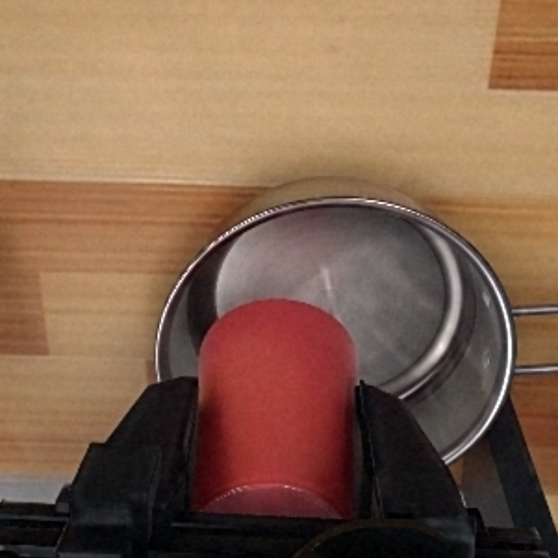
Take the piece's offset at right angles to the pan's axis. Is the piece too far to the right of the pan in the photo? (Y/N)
N

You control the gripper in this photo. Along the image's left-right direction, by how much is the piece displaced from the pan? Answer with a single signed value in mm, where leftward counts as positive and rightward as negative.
+15 mm

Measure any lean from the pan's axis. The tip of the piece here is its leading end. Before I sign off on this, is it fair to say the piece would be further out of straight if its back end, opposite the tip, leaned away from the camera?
Yes
